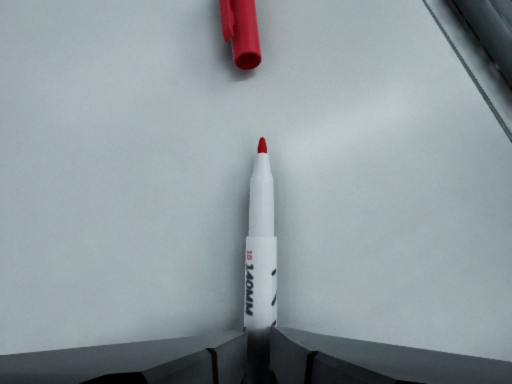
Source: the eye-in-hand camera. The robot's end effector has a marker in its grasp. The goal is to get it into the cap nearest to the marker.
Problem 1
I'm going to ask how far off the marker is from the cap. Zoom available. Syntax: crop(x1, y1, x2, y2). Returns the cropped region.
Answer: crop(120, 0, 390, 270)
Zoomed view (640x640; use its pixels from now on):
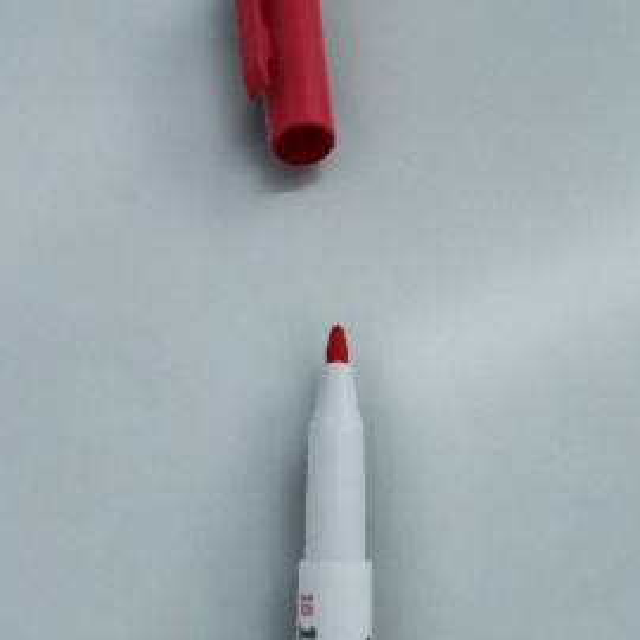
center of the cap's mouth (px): (303, 145)
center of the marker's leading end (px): (337, 325)
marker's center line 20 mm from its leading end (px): (336, 454)
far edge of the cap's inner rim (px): (306, 164)
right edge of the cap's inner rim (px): (331, 141)
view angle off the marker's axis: 66.3 degrees
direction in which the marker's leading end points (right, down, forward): [0.01, -0.98, 0.18]
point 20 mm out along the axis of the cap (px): (318, 261)
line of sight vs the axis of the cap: 53.8 degrees
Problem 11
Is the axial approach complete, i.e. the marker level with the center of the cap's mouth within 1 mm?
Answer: no
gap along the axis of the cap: 31.9 mm
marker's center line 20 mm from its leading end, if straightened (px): (354, 455)
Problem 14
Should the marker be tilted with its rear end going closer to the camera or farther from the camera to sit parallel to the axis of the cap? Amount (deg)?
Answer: 4.2 degrees farther
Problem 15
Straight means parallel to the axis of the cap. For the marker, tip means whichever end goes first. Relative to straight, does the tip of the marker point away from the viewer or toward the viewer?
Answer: away
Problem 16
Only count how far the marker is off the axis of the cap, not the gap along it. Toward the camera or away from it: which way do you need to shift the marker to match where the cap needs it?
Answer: Away
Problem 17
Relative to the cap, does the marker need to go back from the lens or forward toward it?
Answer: Back from the lens, 2.7 mm.
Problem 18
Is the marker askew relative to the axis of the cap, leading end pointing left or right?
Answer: right
